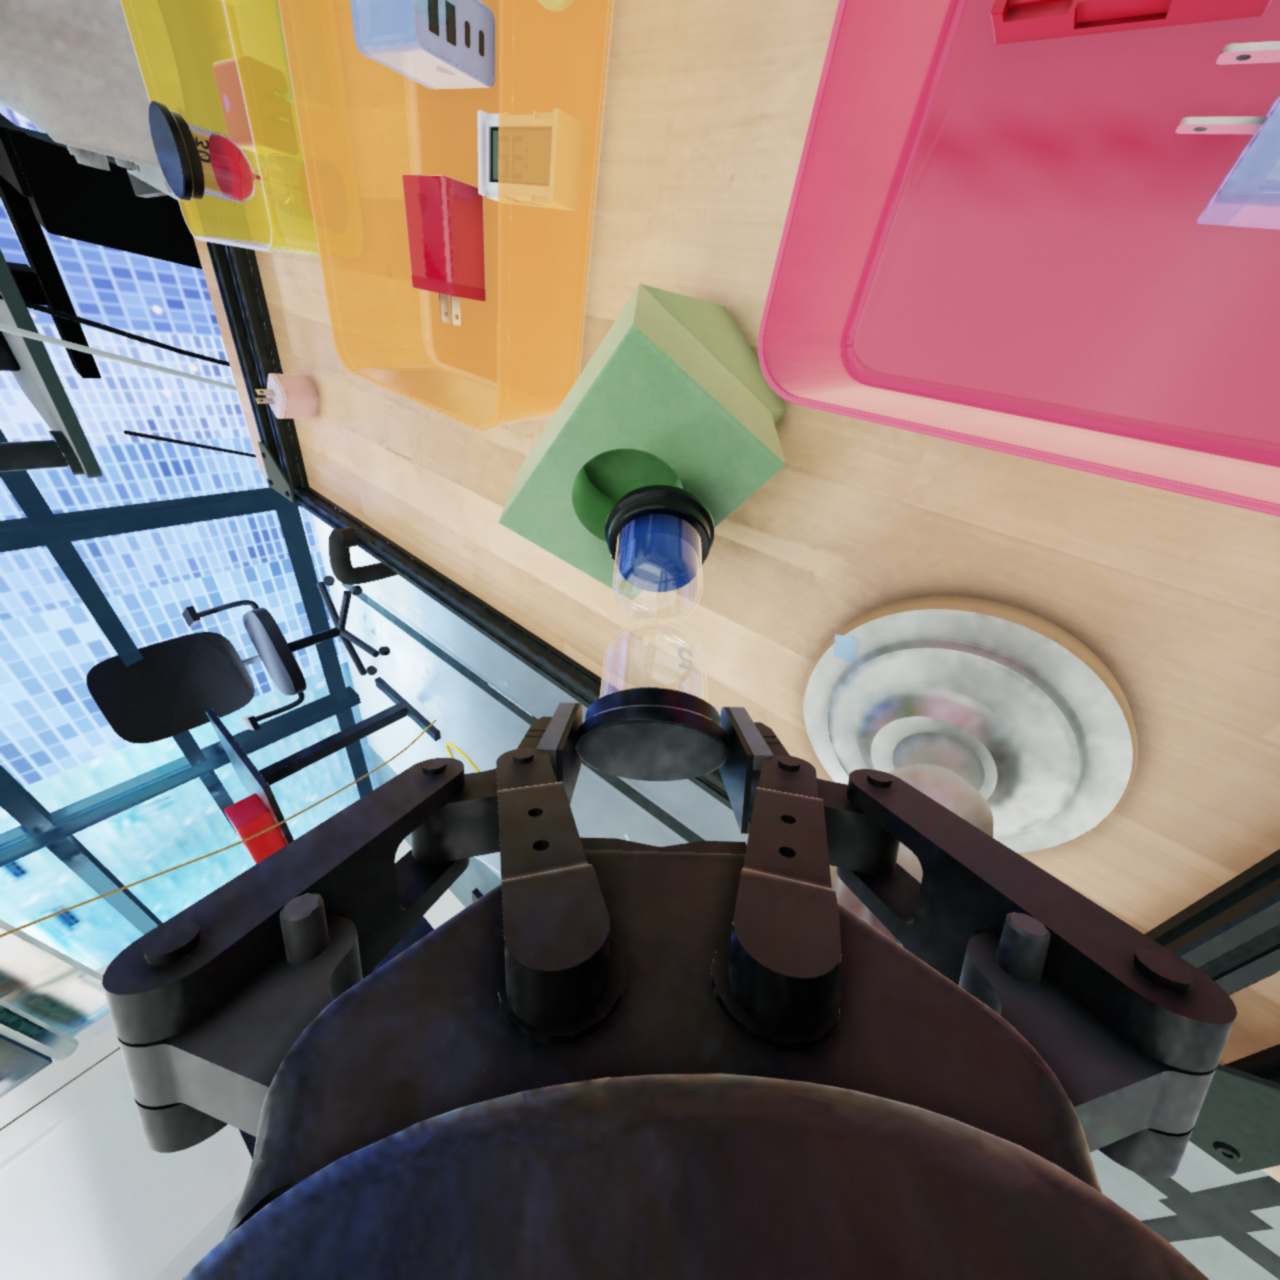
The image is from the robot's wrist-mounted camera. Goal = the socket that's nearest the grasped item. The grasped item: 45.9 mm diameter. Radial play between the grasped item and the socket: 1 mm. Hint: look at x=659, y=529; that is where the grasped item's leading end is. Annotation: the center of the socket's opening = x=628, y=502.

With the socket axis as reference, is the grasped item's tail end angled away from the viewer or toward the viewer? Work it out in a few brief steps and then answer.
If it were straight, the grasped item would be seen about 37° from end-on
It's seen about 40° from end-on
Its tail end leans 40 - 37 = 3° away from the viewer, so its leading end points toward the viewer
So: away

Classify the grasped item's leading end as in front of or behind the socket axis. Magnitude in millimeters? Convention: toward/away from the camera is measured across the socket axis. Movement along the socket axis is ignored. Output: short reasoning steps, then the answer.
Leading end at x=659, y=529, socket at x=628, y=502
Gap along the axis ≈ 8.5 mm
Pushed straight in, it lands at x=659, y=517
Its miss has a component of 13.5 px away from the viewer
Scale that way ≈ 1.97 px/mm
Offset = 13.5 / 1.97 = 6.9 mm
So: 6.9 mm behind

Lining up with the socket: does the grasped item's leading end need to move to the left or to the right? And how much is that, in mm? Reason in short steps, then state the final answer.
Leading end at x=659, y=529, socket at x=628, y=502
Gap along the axis ≈ 8.5 mm
Pushed straight in, it lands at x=659, y=517
Its miss has a component of 32.7 px to the right
Scale that way ≈ 2.31 px/mm
Offset = 32.7 / 2.31 = 14.2 mm
So: 14.2 mm left

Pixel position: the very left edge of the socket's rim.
x=571, y=498

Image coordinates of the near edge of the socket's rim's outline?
x=629, y=448

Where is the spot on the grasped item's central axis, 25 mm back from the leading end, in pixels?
x=658, y=571

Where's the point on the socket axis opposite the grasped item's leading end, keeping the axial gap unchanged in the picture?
x=626, y=513

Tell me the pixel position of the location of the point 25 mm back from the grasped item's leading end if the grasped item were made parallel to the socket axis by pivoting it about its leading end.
x=658, y=568
